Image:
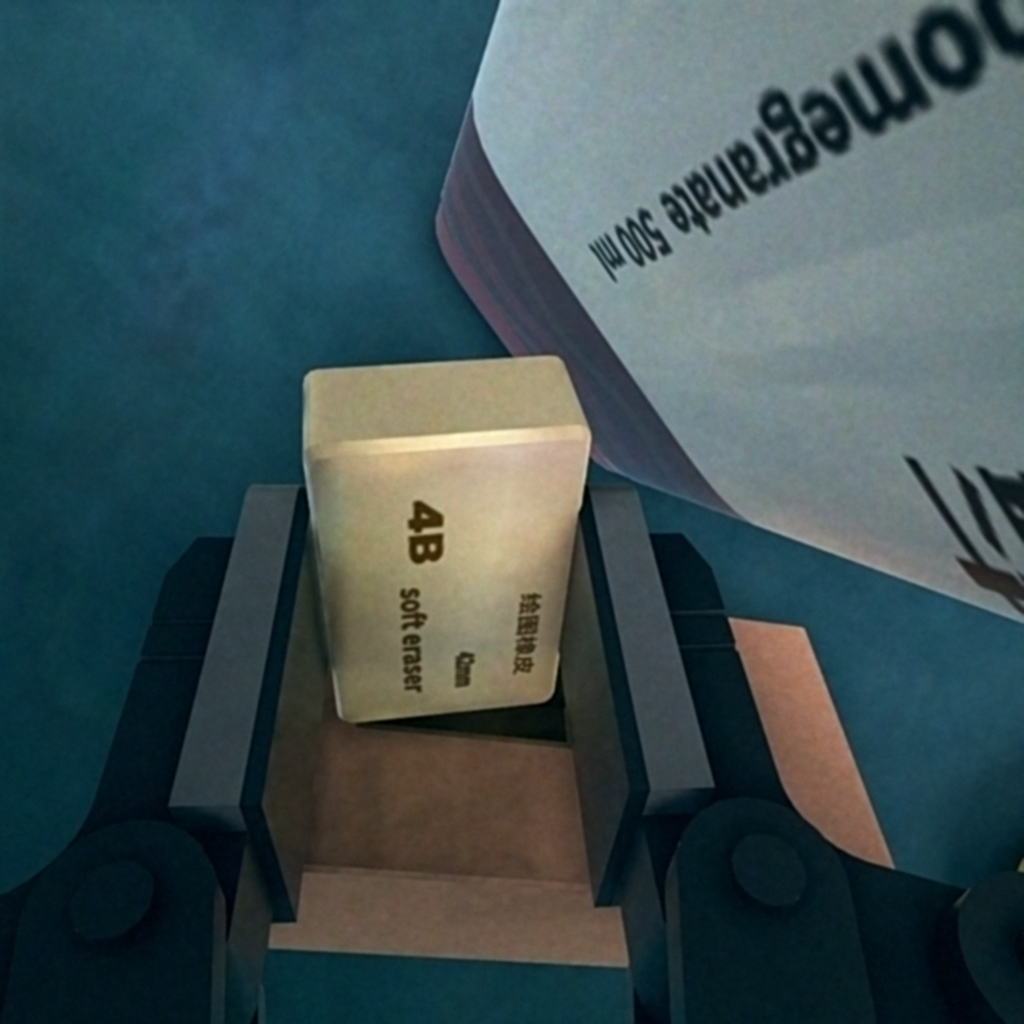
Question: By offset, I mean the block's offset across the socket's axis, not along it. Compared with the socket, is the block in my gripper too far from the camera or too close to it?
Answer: It's too close to the camera.

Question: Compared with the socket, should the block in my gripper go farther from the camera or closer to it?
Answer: It should go farther from the camera.

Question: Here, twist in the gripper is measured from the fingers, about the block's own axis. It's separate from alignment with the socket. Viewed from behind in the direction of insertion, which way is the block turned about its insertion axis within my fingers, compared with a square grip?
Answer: Anticlockwise

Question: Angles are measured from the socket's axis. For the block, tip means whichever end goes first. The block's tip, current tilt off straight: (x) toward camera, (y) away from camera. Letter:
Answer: y

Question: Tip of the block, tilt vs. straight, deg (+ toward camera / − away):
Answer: -3.6°

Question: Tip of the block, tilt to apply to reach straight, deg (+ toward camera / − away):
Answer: 3.6°

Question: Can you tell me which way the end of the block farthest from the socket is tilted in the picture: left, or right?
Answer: Left

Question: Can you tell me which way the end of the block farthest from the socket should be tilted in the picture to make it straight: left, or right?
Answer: Right

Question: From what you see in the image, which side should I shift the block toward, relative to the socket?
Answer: The right

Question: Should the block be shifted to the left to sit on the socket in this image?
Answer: No

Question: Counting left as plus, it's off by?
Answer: 5.8 mm

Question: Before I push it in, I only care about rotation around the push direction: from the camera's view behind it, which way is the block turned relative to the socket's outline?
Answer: Counterclockwise

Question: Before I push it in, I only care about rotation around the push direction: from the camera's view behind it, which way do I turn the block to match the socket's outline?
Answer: Clockwise
